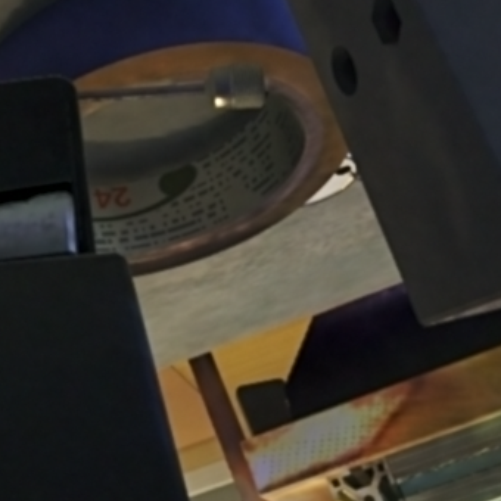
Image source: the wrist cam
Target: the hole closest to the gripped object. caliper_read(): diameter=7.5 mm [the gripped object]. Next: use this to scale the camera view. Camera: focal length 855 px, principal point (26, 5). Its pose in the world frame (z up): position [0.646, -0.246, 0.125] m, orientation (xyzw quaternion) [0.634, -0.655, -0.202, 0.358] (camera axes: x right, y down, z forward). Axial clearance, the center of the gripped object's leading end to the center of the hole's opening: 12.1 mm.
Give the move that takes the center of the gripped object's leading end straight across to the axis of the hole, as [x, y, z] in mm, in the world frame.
[4.2, 0.4, 3.2]

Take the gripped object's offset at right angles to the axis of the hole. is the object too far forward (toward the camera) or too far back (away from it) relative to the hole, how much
too far back, 5.3 mm

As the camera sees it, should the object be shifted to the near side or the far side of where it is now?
the near side

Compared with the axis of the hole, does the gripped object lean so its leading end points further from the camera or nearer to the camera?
Nearer

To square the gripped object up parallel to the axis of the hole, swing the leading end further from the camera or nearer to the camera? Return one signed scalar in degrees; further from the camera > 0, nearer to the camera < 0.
11

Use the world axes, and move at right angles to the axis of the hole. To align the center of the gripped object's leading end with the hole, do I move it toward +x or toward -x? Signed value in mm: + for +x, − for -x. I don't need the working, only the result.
4.2

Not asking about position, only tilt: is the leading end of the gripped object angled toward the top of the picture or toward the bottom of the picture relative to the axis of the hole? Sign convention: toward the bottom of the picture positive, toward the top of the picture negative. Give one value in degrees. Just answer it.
7

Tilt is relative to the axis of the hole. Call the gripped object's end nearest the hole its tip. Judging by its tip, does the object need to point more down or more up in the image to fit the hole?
up
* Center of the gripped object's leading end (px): (261, 84)
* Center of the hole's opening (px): (344, 70)
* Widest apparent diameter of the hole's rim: 52 px
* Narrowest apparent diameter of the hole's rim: 24 px
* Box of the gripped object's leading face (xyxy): [256, 62, 265, 107]
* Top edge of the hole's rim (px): (337, 45)
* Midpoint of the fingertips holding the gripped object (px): (12, 97)
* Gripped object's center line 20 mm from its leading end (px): (140, 92)
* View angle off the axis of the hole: 64°
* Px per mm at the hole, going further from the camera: 2.9
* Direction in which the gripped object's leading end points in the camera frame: [0.99, -0.08, -0.09]
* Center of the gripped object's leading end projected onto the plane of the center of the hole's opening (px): (329, 71)
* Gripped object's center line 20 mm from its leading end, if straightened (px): (146, 107)
